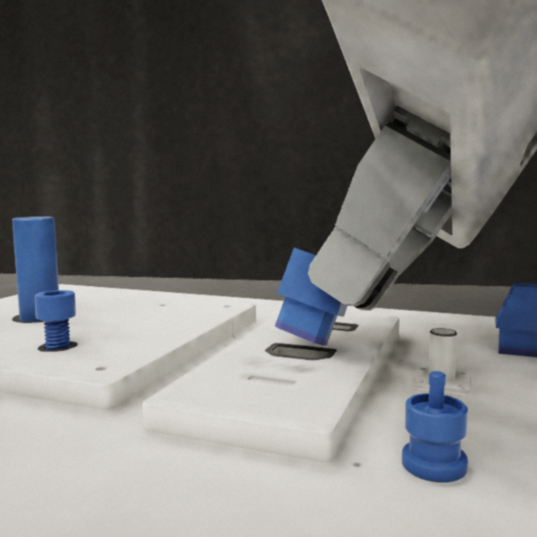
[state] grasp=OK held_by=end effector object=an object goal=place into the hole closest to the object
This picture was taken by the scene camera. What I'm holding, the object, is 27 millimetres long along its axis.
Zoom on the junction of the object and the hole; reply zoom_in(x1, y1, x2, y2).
zoom_in(240, 260, 370, 390)
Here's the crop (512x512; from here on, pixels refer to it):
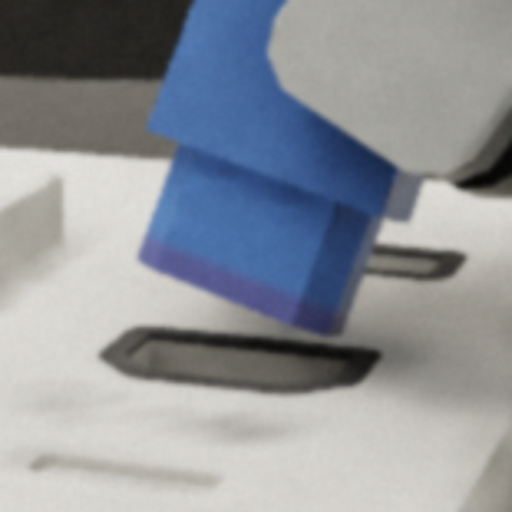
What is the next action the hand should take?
Tilt the object's top 19.9° left and 10.5° closer to the camera, pivoting on its leading end. Shift the object 1 mm closer to the camera. Then push it straight in.
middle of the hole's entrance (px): (234, 360)
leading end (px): (234, 298)
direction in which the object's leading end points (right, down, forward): [-0.35, 0.94, -0.01]
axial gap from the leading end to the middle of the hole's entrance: 5 mm
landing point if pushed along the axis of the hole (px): (233, 358)
